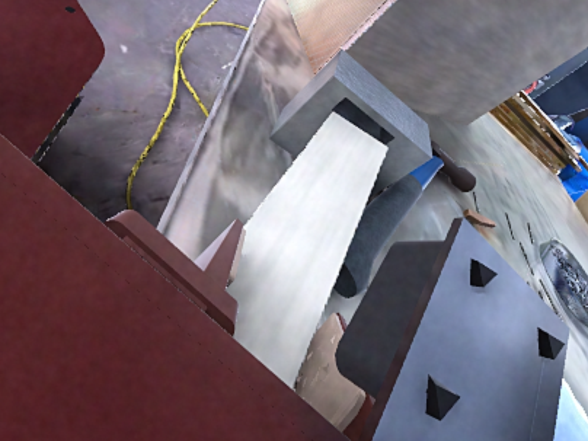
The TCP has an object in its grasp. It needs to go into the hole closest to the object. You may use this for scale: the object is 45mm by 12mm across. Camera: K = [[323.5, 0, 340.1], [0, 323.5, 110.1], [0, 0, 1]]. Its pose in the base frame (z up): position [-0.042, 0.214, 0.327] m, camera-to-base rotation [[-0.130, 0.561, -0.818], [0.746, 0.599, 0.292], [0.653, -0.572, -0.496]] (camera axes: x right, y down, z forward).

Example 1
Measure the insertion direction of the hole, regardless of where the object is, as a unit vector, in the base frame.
[-1.00, 0.00, 0.00]

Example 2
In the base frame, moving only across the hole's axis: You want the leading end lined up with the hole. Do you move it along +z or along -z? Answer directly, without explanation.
+z
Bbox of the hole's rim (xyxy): [331, 96, 395, 148]
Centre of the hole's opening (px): [363, 124]
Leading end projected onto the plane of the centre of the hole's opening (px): [358, 126]
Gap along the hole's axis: 9.5 mm

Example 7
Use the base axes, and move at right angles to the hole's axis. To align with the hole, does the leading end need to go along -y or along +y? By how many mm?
1.3 mm +y
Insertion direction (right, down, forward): [0.13, -0.56, 0.82]

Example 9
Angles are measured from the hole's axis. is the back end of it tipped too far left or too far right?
left

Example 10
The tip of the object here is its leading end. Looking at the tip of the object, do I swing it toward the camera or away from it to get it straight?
Toward

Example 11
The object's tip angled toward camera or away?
away

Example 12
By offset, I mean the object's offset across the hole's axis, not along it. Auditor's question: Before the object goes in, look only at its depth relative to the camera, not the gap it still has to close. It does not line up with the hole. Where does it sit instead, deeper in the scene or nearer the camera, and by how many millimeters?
Deeper in the scene, 2.8 mm

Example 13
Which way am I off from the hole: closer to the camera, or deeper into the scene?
Deeper into the scene.
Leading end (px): [356, 134]
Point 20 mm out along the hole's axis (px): [361, 142]
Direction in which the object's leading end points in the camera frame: [0.34, -0.46, 0.82]
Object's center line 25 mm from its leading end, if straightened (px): [353, 159]

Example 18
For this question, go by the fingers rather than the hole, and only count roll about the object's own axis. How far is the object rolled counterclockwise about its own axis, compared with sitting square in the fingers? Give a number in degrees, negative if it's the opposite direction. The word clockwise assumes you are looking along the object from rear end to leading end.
+16

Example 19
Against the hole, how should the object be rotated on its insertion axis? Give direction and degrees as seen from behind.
Clockwise 15°

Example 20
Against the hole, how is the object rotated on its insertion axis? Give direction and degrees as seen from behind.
Anticlockwise 15°
